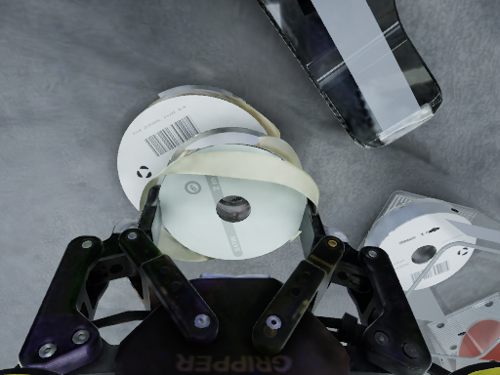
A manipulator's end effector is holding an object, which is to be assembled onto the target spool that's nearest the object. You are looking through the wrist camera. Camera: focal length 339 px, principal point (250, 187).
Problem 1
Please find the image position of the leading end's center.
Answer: (233, 188)
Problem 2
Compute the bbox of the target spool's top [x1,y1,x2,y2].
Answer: [117, 94, 277, 235]
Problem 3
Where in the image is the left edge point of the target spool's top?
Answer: (116, 176)
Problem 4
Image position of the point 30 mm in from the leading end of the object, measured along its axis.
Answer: (233, 221)
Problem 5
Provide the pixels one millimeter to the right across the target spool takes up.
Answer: 1.6
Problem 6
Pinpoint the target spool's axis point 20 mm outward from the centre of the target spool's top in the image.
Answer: (198, 191)
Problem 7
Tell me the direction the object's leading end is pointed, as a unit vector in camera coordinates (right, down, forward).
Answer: [-0.04, -0.58, 0.81]
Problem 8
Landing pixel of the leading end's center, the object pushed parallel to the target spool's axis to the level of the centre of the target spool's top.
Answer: (232, 179)
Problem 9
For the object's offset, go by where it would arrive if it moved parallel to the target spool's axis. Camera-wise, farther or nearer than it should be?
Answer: Farther
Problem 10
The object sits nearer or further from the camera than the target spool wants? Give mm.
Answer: Further, 4.6 mm.
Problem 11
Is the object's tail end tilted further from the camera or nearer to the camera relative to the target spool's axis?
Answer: further
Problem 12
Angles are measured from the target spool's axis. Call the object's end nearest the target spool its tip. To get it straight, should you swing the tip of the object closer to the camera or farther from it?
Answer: farther
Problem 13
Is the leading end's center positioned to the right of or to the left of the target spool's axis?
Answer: right
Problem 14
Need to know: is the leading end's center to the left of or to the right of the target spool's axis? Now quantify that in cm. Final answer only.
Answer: right, 2.04 cm
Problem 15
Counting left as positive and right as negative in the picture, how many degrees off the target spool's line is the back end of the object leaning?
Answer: 3°
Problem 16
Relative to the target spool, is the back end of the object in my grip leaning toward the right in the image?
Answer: No
